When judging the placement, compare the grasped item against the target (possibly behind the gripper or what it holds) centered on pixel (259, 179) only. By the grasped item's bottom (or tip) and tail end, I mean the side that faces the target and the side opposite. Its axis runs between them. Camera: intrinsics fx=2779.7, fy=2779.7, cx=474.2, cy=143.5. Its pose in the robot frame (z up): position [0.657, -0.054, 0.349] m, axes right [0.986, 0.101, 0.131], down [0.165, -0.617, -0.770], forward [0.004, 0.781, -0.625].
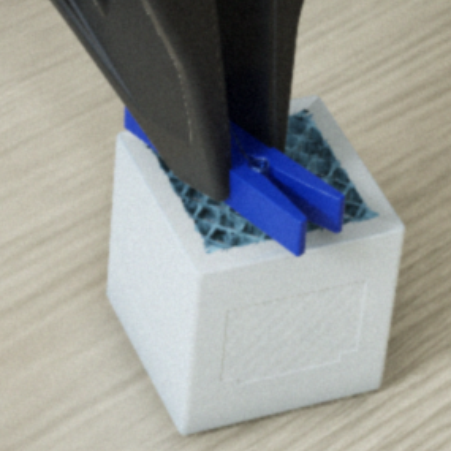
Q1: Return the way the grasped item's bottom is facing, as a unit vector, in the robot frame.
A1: [0.04, -0.01, -1.00]
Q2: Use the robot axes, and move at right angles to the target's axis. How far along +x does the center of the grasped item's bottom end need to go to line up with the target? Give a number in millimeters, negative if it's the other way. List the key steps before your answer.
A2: Move right ≈ 5.4 mm, along [1.00, 0.10, 0.00]
Move to the far side ≈ 6.3 mm, along [-0.10, 1.00, 0.00]
x: 5.4 × 1.0 + 6.3 × -0.1 = 4.8 mm
So: 4.8
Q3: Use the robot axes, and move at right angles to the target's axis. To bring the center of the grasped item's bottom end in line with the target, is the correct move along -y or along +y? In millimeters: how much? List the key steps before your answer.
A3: Move right ≈ 5.4 mm, along [1.00, 0.10, 0.00]
Move to the far side ≈ 6.3 mm, along [-0.10, 1.00, 0.00]
y: 5.4 × 0.1 + 6.3 × 1.0 = 6.8 mm
So: 6.8 mm +y
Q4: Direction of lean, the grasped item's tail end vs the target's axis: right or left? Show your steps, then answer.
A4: Bottom at (228, 180)
10 mm back along its center line: (230, 134)
If it were straight, that would be at (232, 135)
The difference has a component of 2.2 px left
At about 5.98 px/mm, that's 2.2 / 5.98 = 0.4 mm
Its tail end leans asin(0.4 / 10) = 2° that way, so its bottom points right
So: left
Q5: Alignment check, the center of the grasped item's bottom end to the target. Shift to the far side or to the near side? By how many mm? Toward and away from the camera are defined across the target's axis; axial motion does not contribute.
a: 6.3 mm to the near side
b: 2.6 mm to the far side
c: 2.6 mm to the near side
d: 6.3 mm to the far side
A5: d
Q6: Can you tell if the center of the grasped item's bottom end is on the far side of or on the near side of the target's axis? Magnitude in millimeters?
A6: 6.3 mm to the near side
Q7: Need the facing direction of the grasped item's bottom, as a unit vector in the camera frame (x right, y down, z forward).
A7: [-0.10, 0.78, 0.62]
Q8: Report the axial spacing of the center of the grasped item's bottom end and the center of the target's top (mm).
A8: 4.3
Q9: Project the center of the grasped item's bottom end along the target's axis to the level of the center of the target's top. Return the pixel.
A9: (226, 200)
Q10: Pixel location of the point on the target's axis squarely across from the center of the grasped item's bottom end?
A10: (261, 160)
